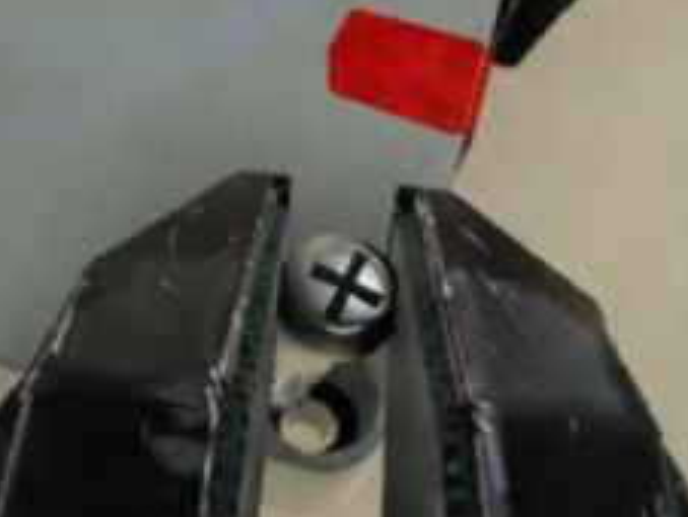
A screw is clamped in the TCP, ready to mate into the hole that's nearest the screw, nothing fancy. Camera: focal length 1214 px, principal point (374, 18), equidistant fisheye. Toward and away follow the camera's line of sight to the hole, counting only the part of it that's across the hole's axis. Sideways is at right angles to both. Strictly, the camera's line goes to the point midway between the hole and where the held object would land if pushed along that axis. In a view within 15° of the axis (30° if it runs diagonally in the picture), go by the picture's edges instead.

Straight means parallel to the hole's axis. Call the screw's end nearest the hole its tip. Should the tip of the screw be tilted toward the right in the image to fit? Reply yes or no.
yes
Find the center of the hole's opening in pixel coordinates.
(320, 398)
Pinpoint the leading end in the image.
(275, 386)
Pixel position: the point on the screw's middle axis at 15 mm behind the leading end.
(315, 330)
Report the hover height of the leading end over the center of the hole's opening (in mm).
1.6
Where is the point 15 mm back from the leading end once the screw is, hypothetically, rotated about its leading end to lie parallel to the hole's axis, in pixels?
(297, 324)
